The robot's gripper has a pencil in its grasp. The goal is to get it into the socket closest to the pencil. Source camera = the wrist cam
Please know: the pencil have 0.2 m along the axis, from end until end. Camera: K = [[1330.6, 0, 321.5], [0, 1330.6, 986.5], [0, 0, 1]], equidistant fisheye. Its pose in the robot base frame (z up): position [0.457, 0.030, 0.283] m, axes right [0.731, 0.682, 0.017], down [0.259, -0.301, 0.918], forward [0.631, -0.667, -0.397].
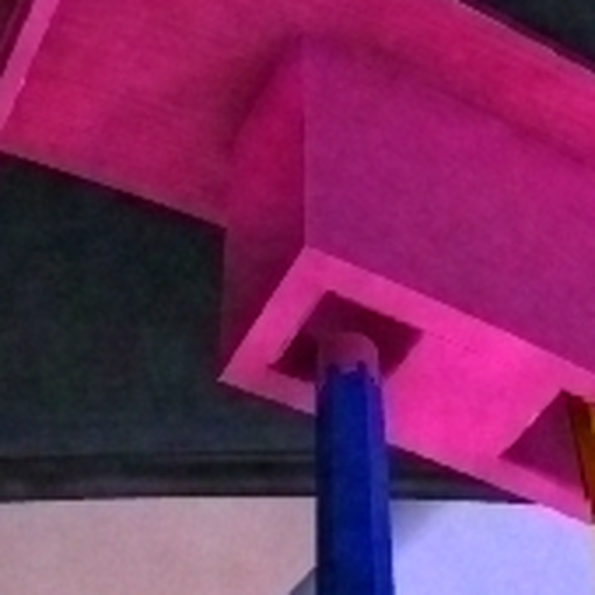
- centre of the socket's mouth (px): [345, 349]
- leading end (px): [348, 352]
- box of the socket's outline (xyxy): [269, 290, 423, 404]
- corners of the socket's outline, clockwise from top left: [322, 290], [423, 331], [367, 404], [269, 367]
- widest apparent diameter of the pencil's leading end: 60 px
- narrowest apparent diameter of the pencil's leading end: 48 px
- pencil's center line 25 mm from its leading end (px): [350, 436]
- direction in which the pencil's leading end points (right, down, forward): [0.00, -0.88, 0.48]
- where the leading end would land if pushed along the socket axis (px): [347, 348]
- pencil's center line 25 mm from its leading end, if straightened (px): [352, 447]
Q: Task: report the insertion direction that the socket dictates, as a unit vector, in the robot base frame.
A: [0.00, 0.00, -1.00]
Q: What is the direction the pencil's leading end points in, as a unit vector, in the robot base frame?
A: [0.08, -0.06, -1.00]
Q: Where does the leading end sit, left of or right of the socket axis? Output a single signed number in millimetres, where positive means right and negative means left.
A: 0
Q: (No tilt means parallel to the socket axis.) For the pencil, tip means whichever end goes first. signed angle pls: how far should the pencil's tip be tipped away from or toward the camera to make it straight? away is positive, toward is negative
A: -5.5°
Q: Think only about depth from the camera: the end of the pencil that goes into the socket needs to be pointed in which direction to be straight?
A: Toward the camera
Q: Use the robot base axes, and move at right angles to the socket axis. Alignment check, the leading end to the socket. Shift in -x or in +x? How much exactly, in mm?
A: 0 mm
